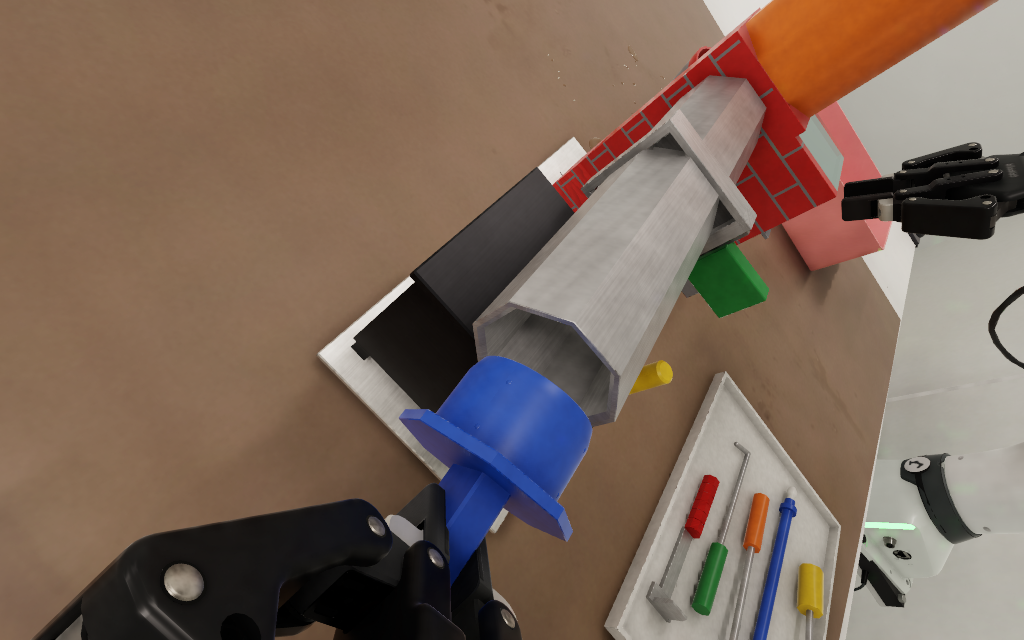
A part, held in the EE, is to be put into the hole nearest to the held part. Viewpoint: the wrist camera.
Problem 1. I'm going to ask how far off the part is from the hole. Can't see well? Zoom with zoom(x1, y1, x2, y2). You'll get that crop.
zoom(380, 250, 700, 570)
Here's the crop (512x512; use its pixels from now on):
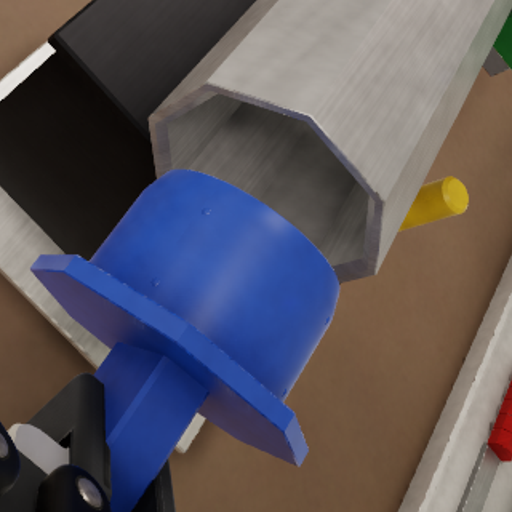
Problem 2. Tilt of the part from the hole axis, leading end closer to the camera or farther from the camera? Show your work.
If it were straight, the part would be seen about 56° from end-on
It's seen about 72° from end-on
Its tail end leans 72 - 56 = 16° farther from the camera, so its leading end points closer to the camera
=> Closer
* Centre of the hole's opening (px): [258, 195]
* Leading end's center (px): [248, 236]
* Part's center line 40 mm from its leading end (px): [140, 396]
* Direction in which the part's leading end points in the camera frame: [0.56, -0.73, 0.40]
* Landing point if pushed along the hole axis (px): [271, 202]
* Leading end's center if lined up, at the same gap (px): [235, 228]
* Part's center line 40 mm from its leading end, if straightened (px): [147, 383]
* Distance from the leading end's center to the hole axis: 3.3 mm
